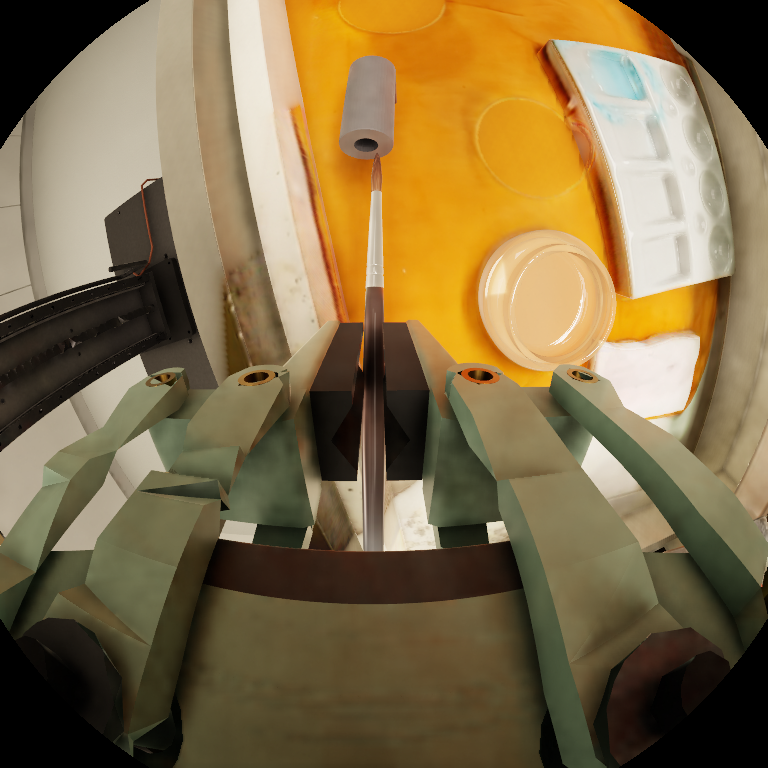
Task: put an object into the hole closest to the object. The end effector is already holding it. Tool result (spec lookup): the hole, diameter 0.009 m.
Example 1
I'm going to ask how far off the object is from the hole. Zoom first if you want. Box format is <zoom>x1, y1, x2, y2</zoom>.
<zoom>310, 110, 440, 240</zoom>
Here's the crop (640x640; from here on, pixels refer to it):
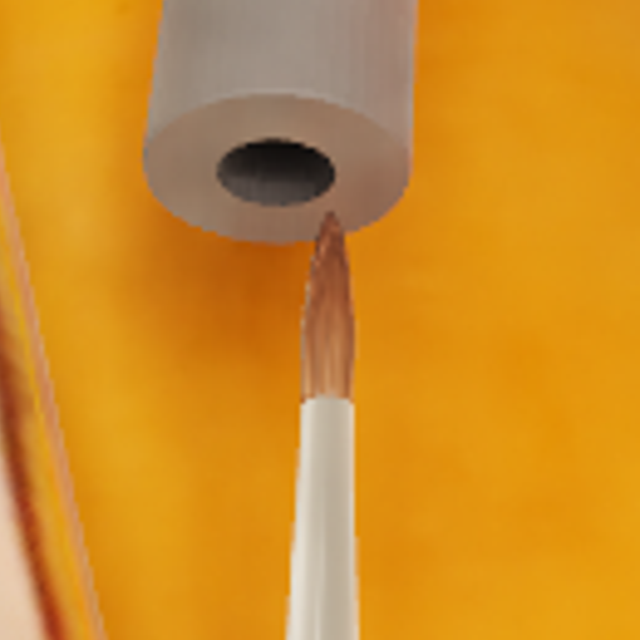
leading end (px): (331, 211)
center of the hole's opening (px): (276, 173)
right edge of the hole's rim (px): (335, 176)
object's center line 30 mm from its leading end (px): (324, 543)
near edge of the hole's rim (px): (277, 139)
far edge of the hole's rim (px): (274, 206)
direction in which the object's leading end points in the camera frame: [0.01, -0.99, -0.13]
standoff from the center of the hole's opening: 1.8 mm
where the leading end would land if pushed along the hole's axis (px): (332, 194)
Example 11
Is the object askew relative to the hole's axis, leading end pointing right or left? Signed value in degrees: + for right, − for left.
-1
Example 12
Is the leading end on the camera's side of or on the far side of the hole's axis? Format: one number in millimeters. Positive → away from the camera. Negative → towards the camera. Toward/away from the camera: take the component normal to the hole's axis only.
2.5
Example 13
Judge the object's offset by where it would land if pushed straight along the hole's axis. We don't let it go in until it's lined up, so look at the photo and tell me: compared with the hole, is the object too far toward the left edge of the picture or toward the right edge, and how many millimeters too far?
Toward the right edge, 4.4 mm
